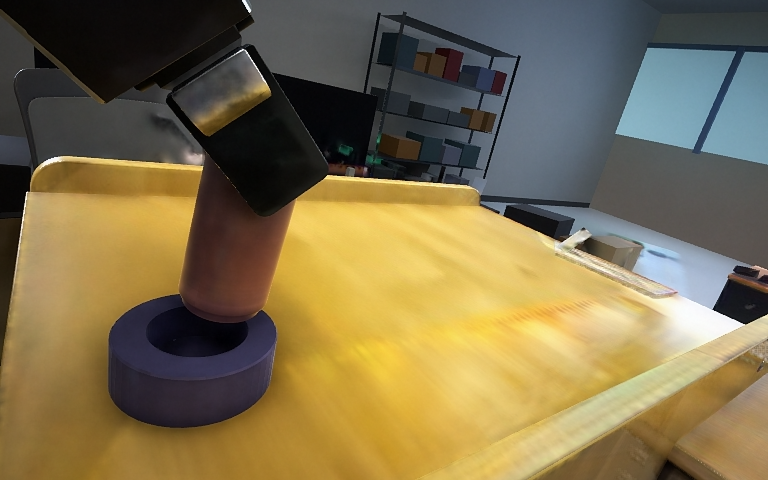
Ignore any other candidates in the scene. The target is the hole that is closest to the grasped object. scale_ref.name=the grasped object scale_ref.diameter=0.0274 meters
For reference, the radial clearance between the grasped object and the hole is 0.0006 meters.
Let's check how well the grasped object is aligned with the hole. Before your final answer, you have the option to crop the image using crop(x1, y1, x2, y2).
crop(100, 180, 320, 400)
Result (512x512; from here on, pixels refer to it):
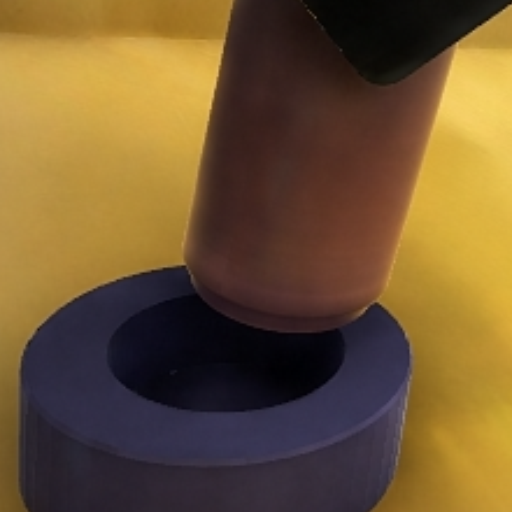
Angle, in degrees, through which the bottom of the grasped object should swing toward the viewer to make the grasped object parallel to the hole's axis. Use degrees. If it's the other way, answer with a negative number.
3
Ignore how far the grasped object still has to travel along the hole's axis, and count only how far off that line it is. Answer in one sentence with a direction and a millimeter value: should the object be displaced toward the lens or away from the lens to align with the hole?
It should be displaced 9.6 mm toward the lens.
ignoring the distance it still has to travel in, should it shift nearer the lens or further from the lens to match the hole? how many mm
nearer the lens, 9.6 mm
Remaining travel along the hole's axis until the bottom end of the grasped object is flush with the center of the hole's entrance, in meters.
0.0042 m
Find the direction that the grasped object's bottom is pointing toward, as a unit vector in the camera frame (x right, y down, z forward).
[-0.33, 0.89, 0.32]
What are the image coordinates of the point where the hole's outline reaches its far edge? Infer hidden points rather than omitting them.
[239, 291]
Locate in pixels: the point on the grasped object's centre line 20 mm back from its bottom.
[315, 156]
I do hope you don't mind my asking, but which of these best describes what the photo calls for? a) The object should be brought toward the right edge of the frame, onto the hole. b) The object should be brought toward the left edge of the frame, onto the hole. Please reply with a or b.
b
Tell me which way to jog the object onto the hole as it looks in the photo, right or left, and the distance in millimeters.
Left, 5.8 millimeters
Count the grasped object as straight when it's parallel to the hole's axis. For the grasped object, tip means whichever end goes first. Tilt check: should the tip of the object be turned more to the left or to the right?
right
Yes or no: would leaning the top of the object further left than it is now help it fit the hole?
yes
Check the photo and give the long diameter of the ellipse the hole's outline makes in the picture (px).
239
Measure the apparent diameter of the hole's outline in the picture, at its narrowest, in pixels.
121
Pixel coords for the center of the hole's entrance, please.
[231, 346]
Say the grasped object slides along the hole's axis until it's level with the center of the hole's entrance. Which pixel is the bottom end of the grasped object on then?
[281, 309]
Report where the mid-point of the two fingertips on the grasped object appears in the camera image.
[419, 4]
